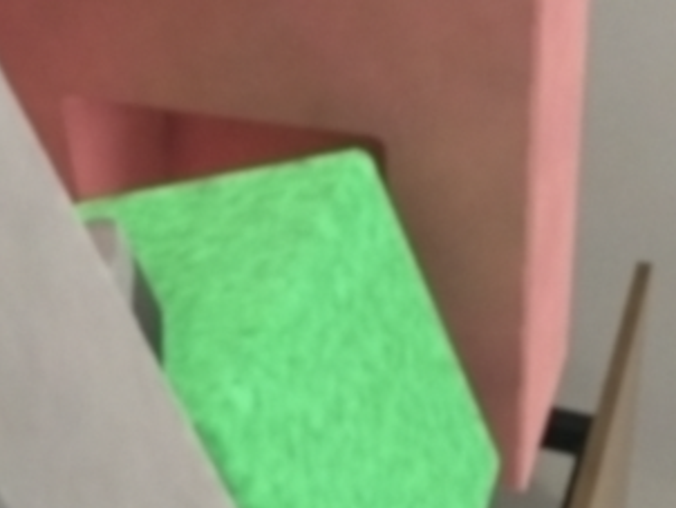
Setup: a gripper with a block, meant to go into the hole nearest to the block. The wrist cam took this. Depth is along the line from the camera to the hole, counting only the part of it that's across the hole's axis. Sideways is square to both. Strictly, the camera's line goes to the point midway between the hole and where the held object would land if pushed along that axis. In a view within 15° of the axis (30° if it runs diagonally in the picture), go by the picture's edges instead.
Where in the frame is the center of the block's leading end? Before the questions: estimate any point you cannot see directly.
(268, 330)
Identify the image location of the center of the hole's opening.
(229, 258)
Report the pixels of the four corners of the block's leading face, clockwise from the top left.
(45, 206), (368, 143), (503, 461), (191, 472)
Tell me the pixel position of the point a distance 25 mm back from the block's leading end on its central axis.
(206, 442)
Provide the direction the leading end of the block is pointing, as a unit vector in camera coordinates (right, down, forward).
[0.40, -0.52, 0.75]
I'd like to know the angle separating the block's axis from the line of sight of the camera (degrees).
45°
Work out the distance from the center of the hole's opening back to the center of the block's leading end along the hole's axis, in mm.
20.3 mm
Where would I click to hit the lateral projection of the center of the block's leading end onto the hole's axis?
(179, 330)
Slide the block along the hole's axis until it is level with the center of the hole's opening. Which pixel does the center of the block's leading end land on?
(313, 254)
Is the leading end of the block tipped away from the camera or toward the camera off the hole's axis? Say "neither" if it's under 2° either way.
neither
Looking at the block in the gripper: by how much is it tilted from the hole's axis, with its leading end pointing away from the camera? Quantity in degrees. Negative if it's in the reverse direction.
1
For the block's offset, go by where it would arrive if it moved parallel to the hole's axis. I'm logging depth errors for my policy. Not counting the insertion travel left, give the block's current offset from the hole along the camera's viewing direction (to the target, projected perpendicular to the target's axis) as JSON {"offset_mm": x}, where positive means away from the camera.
{"offset_mm": -11.4}
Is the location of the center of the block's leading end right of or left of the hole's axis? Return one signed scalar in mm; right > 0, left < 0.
11.6
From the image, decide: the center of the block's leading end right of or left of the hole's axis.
right
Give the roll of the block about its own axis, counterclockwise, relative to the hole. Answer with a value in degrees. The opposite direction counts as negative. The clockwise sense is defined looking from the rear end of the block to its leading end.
19
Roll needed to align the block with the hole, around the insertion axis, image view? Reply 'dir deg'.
cw 19
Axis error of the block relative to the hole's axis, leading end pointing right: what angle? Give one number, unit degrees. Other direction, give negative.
-2
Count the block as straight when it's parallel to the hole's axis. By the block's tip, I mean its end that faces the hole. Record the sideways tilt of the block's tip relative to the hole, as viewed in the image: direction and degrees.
Left, 2°
